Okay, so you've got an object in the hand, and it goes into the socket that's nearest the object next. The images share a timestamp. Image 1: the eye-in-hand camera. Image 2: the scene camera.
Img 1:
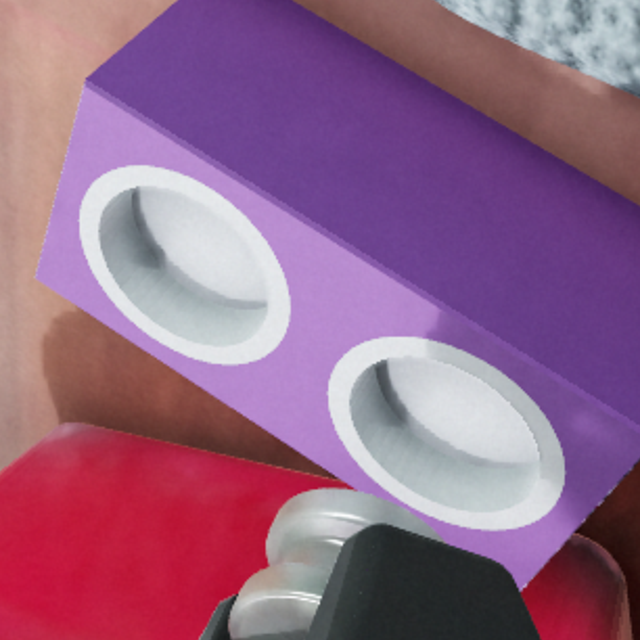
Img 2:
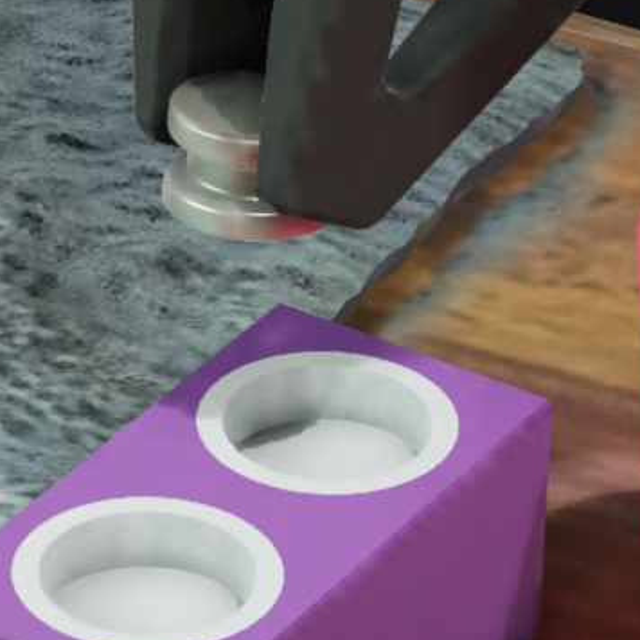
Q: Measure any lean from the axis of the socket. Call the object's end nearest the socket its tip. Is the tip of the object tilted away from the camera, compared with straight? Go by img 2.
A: No
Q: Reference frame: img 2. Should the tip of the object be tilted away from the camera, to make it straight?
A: Yes
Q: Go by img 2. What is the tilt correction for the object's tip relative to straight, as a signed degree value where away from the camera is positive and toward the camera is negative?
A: +5°
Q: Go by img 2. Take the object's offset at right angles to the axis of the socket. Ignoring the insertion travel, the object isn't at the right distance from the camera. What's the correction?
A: Bring it closer to the camera.
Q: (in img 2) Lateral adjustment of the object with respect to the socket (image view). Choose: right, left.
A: Right
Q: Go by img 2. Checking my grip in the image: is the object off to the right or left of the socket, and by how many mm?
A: Left, 8.4 mm
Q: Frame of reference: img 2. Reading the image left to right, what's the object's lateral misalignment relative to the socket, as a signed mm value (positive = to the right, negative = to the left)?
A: -8.4 mm
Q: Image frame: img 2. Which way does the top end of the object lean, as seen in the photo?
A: Right
